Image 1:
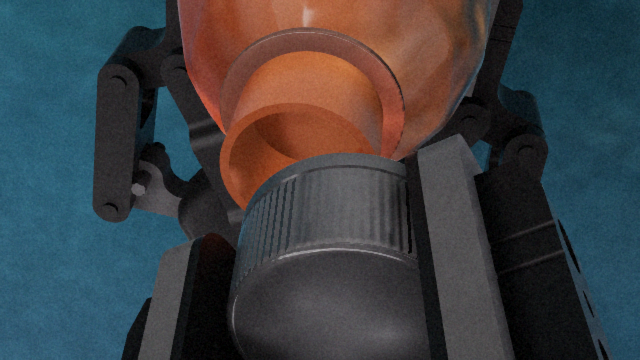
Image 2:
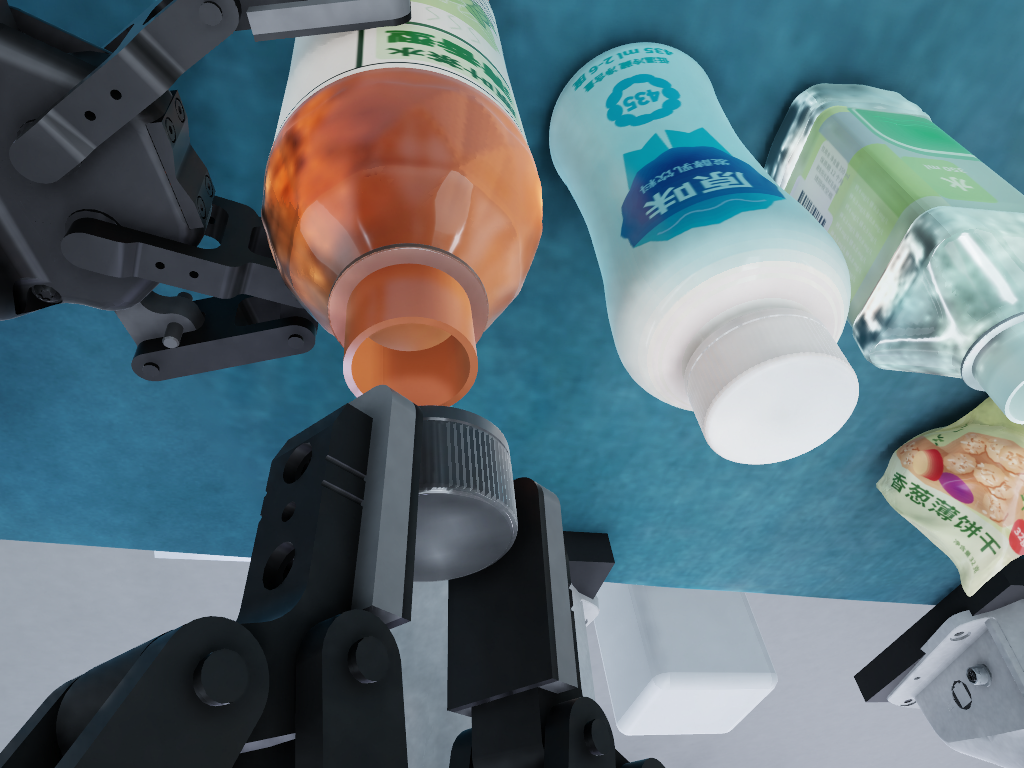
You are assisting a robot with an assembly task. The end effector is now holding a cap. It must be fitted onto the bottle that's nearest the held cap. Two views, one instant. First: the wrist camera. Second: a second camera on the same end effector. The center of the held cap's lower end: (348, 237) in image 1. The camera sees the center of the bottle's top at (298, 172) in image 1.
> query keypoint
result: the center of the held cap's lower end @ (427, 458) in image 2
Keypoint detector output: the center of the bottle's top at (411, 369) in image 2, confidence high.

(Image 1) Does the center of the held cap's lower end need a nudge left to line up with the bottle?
yes

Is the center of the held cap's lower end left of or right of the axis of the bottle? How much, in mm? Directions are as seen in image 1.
right, 9 mm

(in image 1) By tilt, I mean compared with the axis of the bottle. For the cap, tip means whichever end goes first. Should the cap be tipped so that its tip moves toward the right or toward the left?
Its tip should move toward the right.

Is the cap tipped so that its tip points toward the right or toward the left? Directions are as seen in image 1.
Its tip points toward the left.

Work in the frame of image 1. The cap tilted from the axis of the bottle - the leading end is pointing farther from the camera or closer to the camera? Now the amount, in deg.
closer, 1.4 degrees

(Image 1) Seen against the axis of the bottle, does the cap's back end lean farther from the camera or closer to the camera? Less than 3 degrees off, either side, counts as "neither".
neither
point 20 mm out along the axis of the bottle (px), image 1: (279, 259)
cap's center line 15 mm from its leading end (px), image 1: (346, 320)
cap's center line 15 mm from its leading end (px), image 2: (429, 530)
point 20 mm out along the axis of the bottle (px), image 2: (414, 449)
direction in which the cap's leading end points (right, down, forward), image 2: [-0.10, -0.73, 0.67]
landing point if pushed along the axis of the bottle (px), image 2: (424, 402)
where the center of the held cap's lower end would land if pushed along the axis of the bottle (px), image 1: (356, 175)
